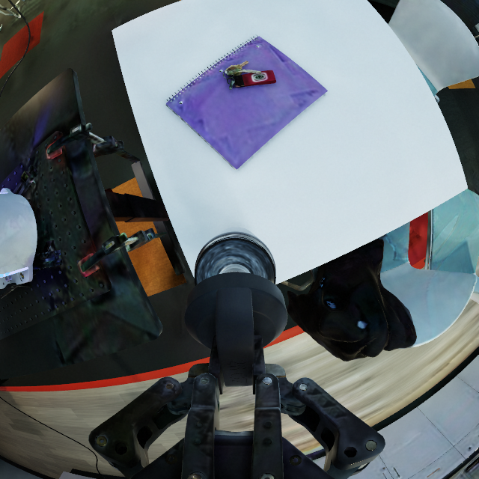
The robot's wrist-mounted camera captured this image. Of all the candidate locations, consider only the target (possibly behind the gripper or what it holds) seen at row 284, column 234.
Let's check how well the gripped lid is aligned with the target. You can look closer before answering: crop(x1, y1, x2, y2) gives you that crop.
crop(130, 220, 300, 390)
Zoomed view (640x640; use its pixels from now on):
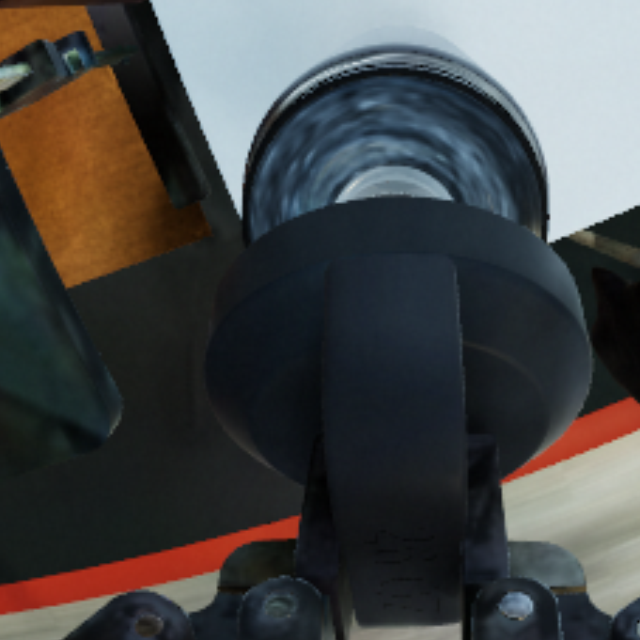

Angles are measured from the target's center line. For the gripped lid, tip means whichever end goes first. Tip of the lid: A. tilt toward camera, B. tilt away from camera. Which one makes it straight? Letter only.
B

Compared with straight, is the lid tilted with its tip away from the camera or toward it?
It's tilted with its tip toward the camera.

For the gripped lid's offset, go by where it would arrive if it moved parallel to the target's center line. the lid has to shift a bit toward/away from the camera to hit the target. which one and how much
toward, 13.2 mm

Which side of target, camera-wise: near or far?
Far.

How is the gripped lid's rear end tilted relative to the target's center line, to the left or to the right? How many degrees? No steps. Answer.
Right, 2°

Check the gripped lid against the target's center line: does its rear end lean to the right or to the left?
Right

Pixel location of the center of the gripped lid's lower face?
[396, 335]

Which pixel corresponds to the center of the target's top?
[394, 242]

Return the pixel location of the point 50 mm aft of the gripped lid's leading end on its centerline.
[404, 553]

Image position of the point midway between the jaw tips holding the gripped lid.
[405, 467]

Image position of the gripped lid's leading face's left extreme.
[212, 332]

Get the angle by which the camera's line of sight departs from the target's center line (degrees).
15°

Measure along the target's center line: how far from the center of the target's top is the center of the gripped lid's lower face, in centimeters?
2.40 cm

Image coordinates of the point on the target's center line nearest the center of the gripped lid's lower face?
[393, 274]

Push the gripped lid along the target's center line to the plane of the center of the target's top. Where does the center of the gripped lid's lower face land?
[397, 297]
